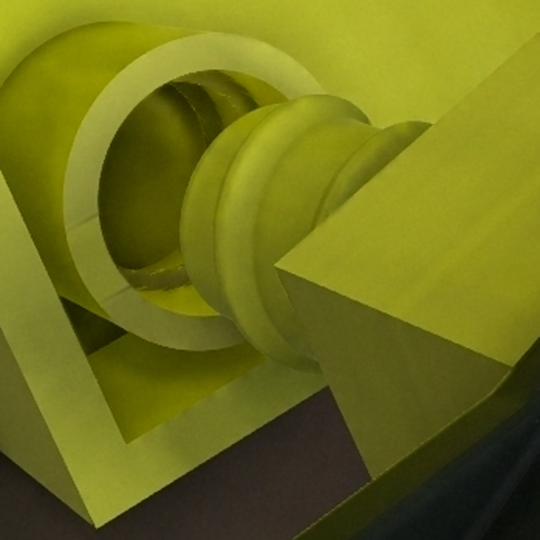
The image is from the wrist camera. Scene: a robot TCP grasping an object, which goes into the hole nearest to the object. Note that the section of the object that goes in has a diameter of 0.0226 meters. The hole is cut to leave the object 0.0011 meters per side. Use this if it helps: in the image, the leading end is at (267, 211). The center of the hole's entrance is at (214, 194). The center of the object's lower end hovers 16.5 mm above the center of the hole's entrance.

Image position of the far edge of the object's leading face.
(345, 234)
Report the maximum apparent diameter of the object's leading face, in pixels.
225
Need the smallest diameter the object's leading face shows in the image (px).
168
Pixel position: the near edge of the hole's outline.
(103, 159)
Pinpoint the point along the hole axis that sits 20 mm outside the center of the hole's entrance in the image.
(312, 224)
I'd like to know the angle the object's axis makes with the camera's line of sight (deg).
43
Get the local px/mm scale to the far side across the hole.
8.9
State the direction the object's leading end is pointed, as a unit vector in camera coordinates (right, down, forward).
[-0.66, -0.26, 0.71]
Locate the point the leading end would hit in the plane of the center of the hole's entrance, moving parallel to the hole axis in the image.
(189, 187)
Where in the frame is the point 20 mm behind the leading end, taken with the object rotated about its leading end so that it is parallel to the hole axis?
(384, 248)
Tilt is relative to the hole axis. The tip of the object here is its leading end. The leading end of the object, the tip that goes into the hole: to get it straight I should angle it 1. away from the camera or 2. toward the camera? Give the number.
1
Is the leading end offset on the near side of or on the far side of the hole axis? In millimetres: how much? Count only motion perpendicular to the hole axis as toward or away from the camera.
2.8 mm to the near side
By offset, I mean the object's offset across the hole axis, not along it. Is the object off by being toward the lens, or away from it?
Toward the lens, 2.8 mm.
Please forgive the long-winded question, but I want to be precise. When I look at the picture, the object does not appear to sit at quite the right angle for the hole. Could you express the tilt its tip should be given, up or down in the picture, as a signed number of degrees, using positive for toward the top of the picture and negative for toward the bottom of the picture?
-3°
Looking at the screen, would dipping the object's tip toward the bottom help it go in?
Yes
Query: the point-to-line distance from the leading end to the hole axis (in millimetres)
2.8
